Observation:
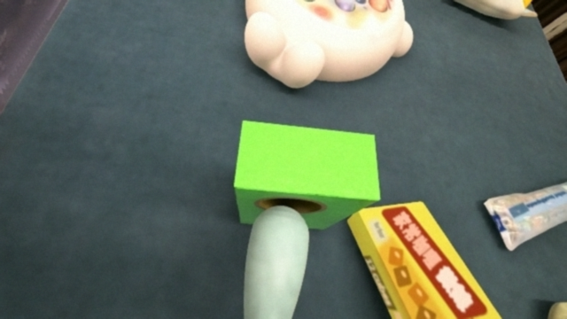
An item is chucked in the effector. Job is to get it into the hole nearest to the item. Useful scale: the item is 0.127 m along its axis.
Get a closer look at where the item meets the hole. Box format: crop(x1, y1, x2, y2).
crop(180, 129, 370, 319)
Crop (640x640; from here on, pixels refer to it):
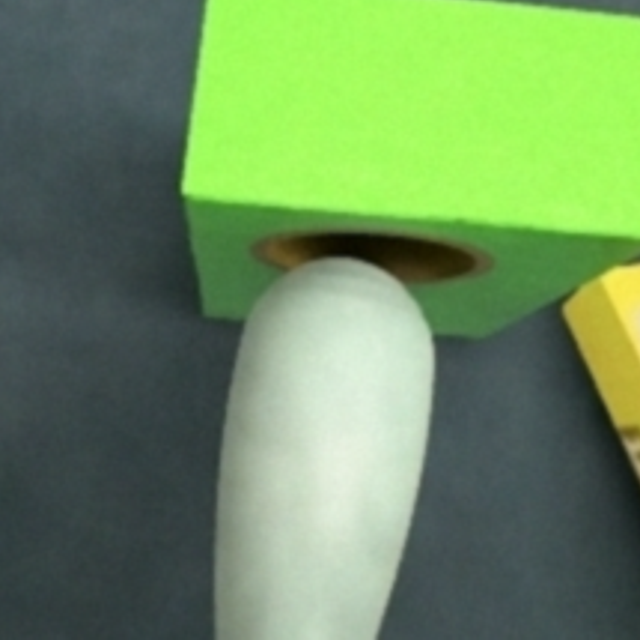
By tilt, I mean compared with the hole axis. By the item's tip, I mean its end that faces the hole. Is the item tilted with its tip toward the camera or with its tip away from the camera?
It's tilted 8° with its tip away from the camera.
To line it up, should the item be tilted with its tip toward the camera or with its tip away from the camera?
Tilt it 8° with its tip toward the camera.
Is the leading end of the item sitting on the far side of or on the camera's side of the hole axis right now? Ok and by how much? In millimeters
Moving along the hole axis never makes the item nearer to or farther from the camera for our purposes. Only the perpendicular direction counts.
Unclear from this view: somewhere between 5.0 mm to the camera's side and 5.0 mm to the far side. I'd look again from closer, or from another side.
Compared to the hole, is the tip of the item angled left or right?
Right.
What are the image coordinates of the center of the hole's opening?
[371, 259]
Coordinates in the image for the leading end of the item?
[351, 263]
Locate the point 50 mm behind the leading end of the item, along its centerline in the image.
[300, 590]
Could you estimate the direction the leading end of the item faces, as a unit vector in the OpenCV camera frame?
[0.15, -0.85, 0.51]
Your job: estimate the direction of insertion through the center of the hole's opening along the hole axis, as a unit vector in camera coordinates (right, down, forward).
[0.05, -0.92, 0.39]
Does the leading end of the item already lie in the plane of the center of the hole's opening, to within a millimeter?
Yes
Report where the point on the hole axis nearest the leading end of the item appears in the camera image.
[371, 263]
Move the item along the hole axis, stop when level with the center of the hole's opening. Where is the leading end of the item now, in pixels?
[351, 259]
